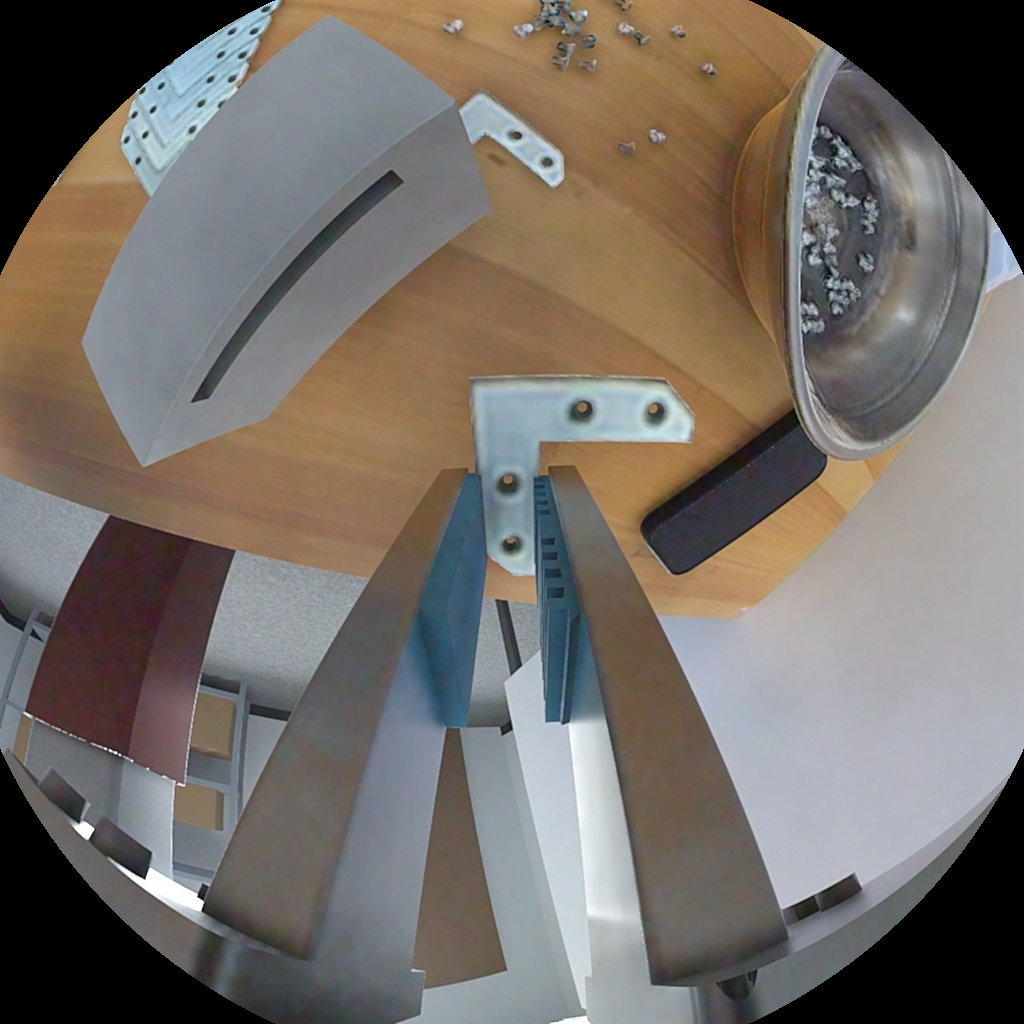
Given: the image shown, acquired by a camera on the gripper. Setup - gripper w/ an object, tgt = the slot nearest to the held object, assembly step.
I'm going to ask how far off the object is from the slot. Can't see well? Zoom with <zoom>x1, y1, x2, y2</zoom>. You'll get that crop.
<zoom>70, 80, 660, 670</zoom>
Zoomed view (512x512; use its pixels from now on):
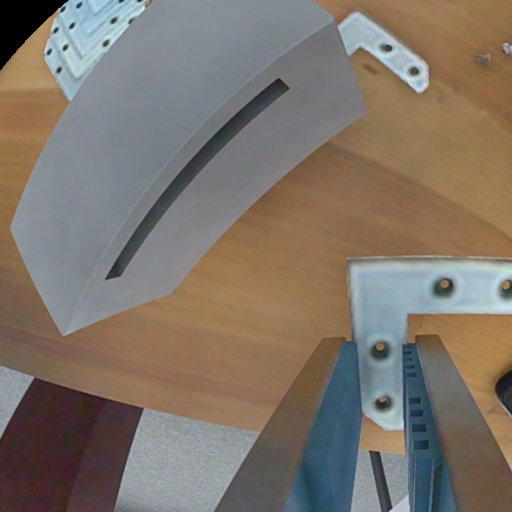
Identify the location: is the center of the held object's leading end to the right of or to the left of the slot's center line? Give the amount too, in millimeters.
right, 17 mm
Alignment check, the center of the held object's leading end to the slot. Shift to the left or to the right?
left
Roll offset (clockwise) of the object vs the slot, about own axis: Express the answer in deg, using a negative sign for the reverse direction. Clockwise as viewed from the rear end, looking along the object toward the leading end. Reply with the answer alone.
-1
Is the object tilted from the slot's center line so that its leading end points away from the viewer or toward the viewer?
toward
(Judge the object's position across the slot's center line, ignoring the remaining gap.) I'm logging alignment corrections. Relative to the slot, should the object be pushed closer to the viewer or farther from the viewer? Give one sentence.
It should be pushed closer to the viewer.
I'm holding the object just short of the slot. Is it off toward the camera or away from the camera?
It's off away from the camera.
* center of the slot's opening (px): (178, 185)
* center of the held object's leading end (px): (346, 258)
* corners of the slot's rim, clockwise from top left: (279, 76), (290, 88), (120, 276), (103, 281)
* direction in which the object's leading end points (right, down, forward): [-0.73, -0.61, -0.30]
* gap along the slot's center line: 31 mm
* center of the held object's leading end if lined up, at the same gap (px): (273, 309)
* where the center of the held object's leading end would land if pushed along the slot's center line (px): (265, 156)
